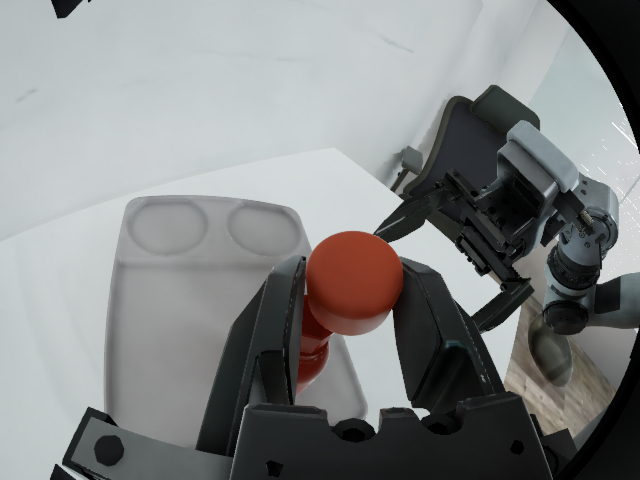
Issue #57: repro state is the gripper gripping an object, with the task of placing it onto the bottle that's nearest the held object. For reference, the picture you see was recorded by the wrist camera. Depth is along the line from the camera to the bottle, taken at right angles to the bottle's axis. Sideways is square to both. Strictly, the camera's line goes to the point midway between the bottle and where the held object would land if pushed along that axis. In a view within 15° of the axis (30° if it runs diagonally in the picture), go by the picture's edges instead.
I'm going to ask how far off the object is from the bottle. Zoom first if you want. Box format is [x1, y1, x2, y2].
[200, 230, 420, 450]
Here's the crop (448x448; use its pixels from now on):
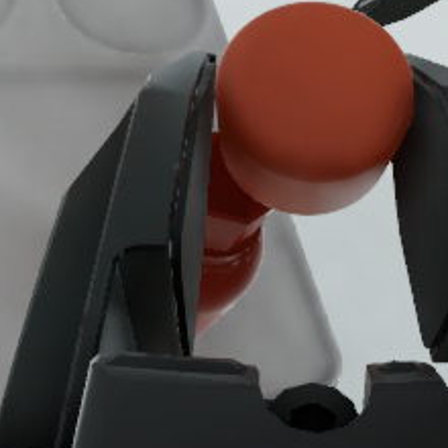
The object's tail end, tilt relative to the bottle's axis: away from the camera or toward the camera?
toward
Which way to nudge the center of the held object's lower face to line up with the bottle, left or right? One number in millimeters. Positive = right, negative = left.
-7.1
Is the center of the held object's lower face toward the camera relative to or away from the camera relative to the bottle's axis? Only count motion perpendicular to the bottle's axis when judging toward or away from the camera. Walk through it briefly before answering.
Bottom at [306, 133], bottle at [231, 175]
Gap along the axis ≈ 35.9 mm
Pushed straight on, it lands at [235, 223]
Its miss has a component of 36.2 px toward the camera
Scale that way ≈ 3.61 px/mm
Offset = 36.2 / 3.61 = 10.0 mm
So: toward
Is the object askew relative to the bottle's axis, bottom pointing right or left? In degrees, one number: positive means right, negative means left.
+11
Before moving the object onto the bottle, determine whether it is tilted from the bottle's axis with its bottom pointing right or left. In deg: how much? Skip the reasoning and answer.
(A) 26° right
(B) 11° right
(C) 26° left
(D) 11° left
B
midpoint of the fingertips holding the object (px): [307, 64]
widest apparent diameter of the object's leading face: 172 px
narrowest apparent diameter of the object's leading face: 156 px
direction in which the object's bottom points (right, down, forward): [0.00, 0.57, 0.82]
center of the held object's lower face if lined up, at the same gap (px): [296, 79]
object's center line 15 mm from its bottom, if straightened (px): [346, 80]
